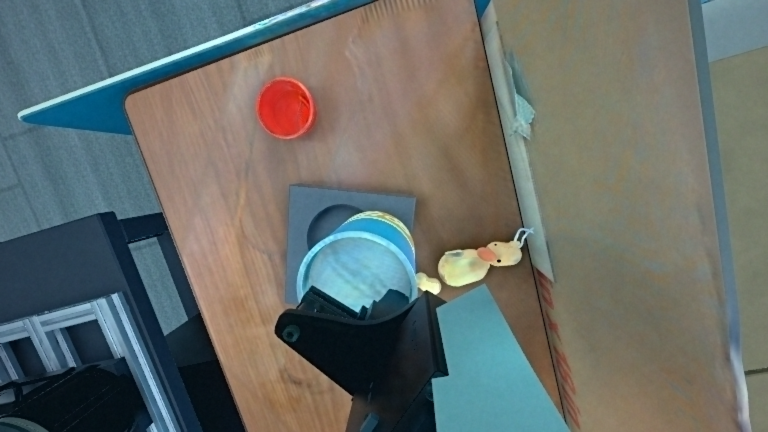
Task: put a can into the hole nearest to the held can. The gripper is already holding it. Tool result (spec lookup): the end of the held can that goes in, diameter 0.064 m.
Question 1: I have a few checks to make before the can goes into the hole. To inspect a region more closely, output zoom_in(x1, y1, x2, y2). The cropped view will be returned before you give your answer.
zoom_in(220, 150, 470, 400)
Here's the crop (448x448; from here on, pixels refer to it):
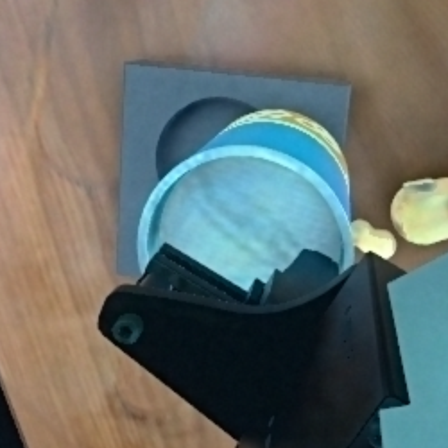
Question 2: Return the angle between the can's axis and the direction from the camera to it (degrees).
17.5°
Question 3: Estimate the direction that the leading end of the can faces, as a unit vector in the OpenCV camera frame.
[0.09, -0.16, 0.98]
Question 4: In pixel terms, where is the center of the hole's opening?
(220, 163)
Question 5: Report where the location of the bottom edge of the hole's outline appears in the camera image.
(221, 226)
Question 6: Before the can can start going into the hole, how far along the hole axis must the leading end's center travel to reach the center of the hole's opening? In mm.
Can't tell exactly at this size: about 19 to 46 mm. A closer look would settle it.
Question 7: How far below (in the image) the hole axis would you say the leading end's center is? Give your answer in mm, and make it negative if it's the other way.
2.0
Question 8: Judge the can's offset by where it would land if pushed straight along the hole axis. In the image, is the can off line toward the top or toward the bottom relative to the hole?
Toward the bottom
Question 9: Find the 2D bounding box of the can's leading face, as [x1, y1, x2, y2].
[204, 109, 348, 249]
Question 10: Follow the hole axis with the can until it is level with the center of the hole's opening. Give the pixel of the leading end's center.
(281, 168)
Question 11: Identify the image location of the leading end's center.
(275, 181)
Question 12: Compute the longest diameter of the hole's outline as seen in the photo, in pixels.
134 px
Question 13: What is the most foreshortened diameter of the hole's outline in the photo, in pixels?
127 px
